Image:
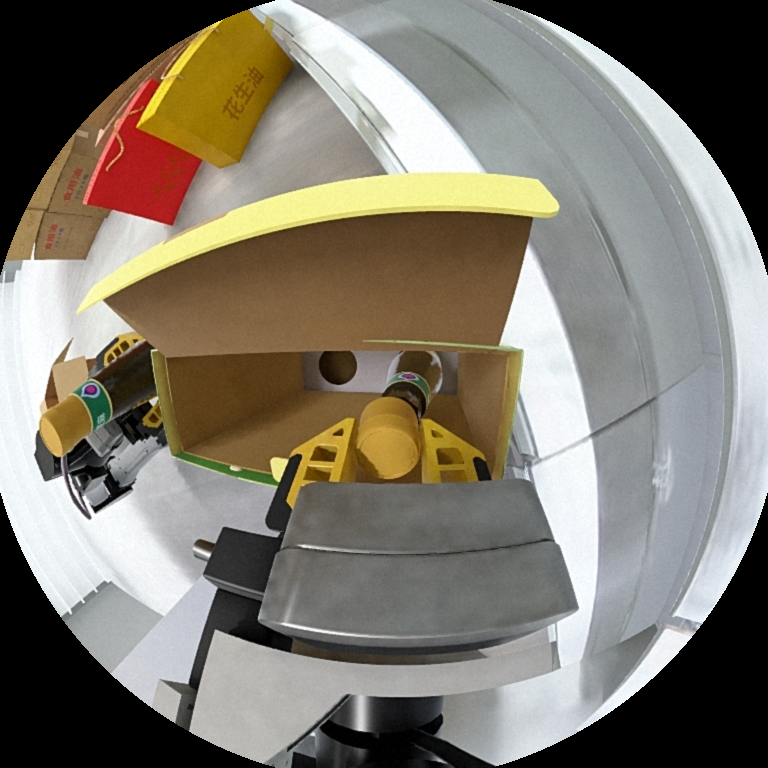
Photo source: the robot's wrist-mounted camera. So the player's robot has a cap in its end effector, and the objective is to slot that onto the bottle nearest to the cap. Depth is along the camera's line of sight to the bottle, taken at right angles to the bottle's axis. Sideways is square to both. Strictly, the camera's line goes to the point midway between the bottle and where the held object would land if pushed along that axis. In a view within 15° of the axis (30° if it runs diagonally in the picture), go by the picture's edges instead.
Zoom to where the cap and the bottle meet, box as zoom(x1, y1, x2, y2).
zoom(350, 370, 450, 470)
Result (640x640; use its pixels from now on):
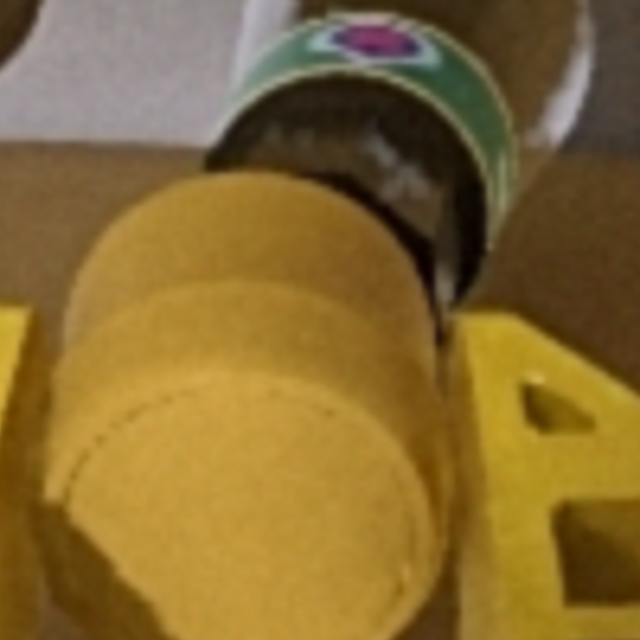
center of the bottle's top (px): (304, 303)
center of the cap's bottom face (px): (249, 340)
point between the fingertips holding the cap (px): (242, 335)
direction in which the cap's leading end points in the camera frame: [0.05, -0.32, 0.95]
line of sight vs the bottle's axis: 20 degrees
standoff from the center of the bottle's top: 12.6 mm
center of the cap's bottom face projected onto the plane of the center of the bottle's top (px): (270, 297)
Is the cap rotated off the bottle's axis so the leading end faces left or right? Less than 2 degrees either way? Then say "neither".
left
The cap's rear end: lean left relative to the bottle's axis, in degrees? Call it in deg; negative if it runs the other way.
-10
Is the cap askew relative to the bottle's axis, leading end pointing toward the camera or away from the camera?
toward
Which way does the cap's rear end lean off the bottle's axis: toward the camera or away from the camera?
away
